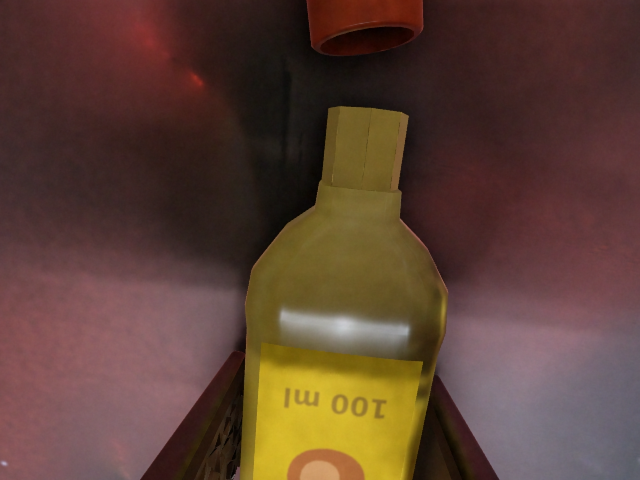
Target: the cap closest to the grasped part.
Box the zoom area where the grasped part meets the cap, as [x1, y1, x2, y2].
[90, 0, 470, 380]
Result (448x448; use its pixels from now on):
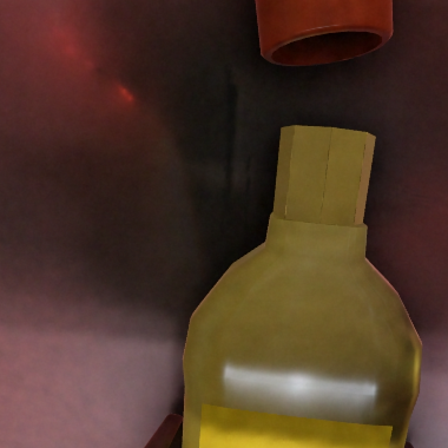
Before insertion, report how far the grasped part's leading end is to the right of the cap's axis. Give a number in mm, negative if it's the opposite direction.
-0.5
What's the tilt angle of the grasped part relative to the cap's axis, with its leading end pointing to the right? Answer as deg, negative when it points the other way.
12
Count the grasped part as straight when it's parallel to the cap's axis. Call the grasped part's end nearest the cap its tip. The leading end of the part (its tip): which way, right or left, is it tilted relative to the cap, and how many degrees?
Right, 12°
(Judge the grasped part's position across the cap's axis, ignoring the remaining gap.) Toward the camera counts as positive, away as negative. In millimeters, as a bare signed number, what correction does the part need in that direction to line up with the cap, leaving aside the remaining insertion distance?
1.5
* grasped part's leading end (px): [328, 131]
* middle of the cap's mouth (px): [325, 50]
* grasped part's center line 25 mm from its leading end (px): [310, 275]
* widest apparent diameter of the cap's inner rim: 112 px
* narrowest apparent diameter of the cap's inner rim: 28 px
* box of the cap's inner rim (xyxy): [271, 31, 382, 64]
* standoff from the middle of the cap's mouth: 12.1 mm
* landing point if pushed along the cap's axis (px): [322, 52]
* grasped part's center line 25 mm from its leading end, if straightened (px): [338, 275]
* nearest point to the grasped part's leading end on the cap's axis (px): [331, 130]
